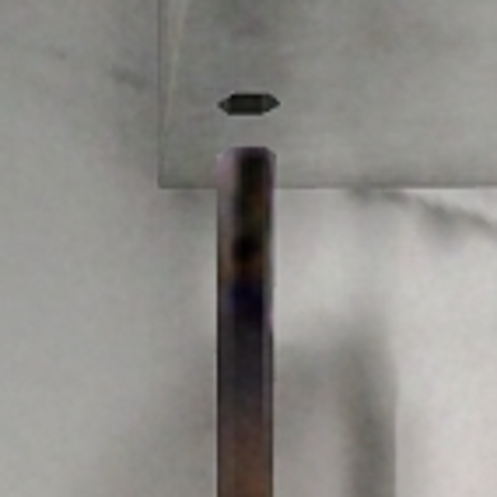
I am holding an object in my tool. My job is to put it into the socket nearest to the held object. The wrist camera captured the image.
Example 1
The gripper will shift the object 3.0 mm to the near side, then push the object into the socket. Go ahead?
Not yet. That move goes the wrong way. Move the object 3.0 mm to the far side. Then push it straight in.
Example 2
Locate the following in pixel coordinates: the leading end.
(245, 153)
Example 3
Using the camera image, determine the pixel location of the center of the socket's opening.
(248, 104)
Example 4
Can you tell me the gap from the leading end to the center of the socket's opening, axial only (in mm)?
5.2
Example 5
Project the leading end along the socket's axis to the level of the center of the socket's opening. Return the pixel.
(245, 92)
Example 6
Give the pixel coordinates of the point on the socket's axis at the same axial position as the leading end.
(248, 164)
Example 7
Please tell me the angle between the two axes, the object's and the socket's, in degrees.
2
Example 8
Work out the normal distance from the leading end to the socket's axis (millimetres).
3.0
